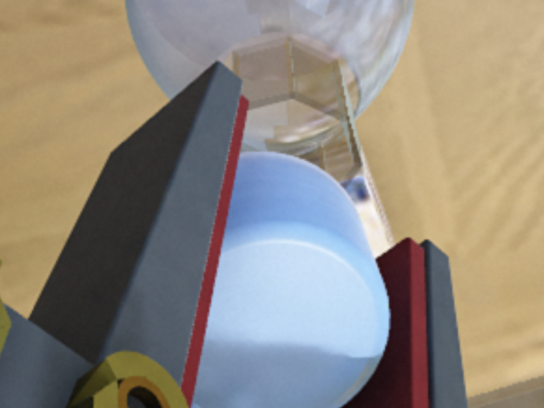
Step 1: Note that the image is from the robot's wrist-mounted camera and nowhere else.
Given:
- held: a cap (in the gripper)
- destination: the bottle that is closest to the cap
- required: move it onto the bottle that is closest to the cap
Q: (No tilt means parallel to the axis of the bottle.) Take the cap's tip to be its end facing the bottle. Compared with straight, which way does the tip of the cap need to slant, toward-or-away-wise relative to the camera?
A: Toward the camera

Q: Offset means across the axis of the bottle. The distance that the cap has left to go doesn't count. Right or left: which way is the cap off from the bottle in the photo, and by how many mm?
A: Left, 5.6 mm

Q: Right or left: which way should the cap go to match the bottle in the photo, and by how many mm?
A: Right, 5.6 mm

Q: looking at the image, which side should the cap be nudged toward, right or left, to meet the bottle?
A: right

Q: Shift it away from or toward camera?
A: Away

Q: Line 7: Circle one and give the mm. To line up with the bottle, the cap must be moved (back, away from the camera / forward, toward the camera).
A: Back, away from the camera, 5.3 mm

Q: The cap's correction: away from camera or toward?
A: Away from the camera.

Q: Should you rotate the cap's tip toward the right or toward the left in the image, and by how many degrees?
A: Toward the right, 5°

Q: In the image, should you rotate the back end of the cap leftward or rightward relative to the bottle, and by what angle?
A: Leftward, 5°

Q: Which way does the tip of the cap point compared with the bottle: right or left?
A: Left
